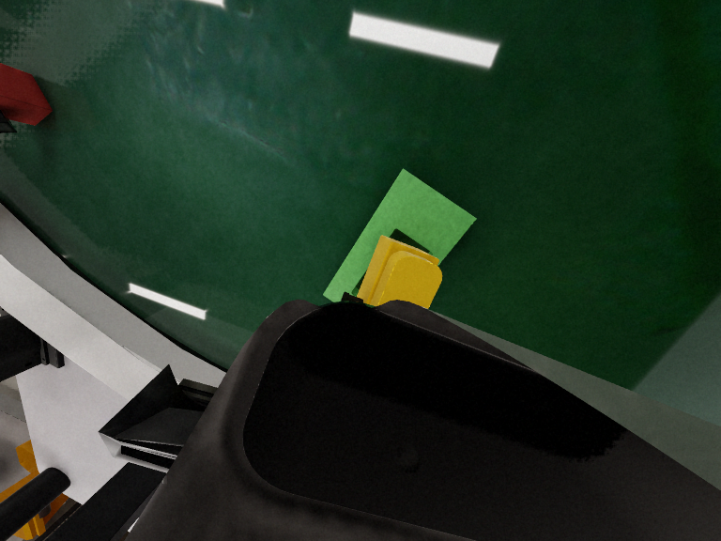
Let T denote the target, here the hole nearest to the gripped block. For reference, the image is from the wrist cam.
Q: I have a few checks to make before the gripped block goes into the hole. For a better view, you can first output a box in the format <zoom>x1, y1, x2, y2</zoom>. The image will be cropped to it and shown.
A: <zoom>300, 200, 460, 360</zoom>
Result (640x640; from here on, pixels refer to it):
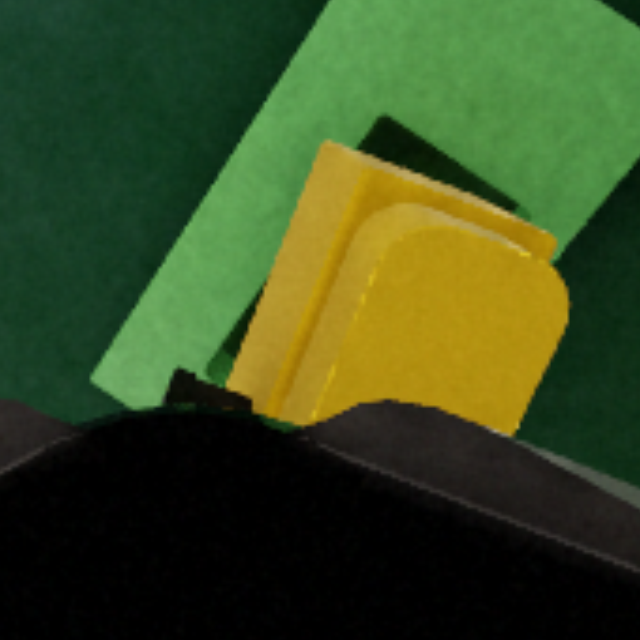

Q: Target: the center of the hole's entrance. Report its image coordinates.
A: (358, 298)

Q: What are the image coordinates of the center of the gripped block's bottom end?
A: (336, 321)

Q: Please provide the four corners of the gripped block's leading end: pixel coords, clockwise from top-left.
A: (323, 138), (476, 196), (348, 484), (204, 439)

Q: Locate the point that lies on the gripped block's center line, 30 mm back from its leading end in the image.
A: (368, 377)

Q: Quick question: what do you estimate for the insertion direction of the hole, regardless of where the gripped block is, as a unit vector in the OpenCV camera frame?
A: [0.18, -0.27, 0.95]

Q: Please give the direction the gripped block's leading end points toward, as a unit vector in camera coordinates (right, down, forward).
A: [-0.06, -0.26, 0.96]

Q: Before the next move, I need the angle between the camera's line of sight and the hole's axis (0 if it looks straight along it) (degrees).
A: 16.9°

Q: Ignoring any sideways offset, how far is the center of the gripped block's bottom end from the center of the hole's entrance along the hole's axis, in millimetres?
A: Unclear from this far: probably 9 to 28 mm. A closer look would help.

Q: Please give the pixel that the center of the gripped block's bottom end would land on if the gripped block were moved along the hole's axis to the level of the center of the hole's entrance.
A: (341, 300)

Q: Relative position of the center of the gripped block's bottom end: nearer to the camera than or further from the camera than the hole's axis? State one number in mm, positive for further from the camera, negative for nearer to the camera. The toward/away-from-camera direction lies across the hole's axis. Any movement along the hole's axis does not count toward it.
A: 1.2

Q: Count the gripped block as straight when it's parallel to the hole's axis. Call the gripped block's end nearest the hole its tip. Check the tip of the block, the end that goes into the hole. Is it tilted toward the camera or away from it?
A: Away from it

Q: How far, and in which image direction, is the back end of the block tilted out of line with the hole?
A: 13.4° to the right

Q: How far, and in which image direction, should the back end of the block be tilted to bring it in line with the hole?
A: 13.4° to the left

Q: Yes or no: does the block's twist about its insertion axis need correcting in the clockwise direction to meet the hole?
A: Yes
